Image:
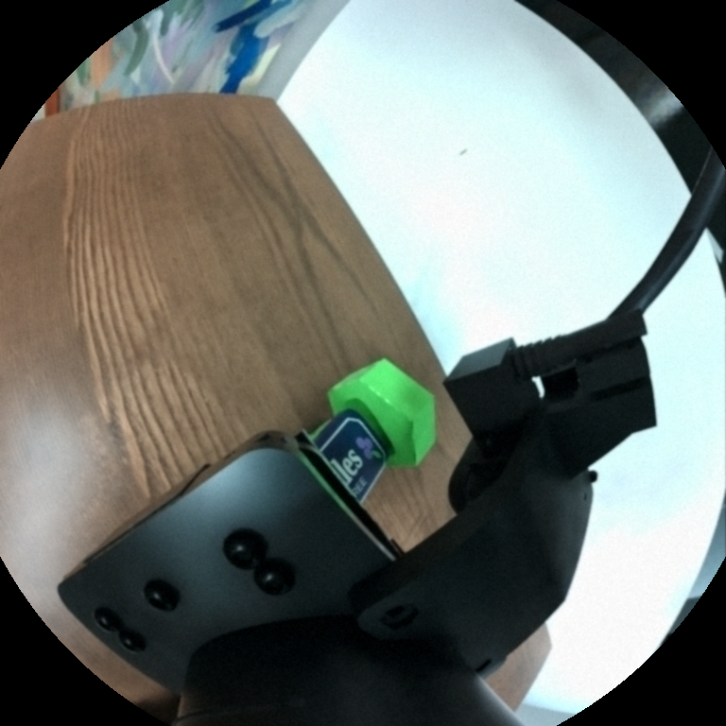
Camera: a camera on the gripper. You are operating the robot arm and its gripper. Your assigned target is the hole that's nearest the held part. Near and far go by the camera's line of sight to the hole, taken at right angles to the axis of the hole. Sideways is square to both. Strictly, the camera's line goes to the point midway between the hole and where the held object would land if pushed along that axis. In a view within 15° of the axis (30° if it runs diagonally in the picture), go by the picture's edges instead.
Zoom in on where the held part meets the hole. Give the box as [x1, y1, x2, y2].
[310, 370, 430, 490]
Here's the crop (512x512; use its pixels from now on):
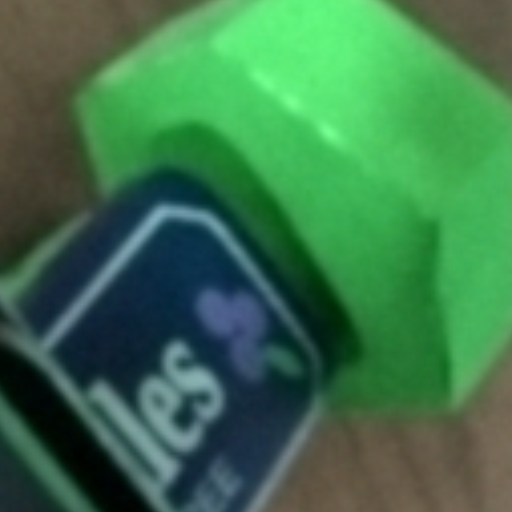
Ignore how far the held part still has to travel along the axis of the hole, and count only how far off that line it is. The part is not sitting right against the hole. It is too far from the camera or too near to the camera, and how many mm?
Too far from the camera, by 5 mm.
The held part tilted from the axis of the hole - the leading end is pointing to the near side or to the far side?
far side
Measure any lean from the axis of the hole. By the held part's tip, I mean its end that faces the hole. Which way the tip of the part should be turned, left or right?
It should be turned to the right.
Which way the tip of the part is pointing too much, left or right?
It points too much to the left.
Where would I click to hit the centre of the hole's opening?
(254, 252)
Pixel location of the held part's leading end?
(228, 284)
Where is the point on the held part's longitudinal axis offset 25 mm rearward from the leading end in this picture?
(135, 408)
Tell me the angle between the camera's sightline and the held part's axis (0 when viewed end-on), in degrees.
52°
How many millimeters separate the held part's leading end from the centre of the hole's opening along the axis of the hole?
3 mm
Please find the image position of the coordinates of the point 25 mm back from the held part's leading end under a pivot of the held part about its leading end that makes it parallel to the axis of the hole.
(107, 399)
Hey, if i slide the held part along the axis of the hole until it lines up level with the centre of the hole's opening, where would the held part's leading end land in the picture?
(243, 269)
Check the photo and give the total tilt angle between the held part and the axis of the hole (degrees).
11°
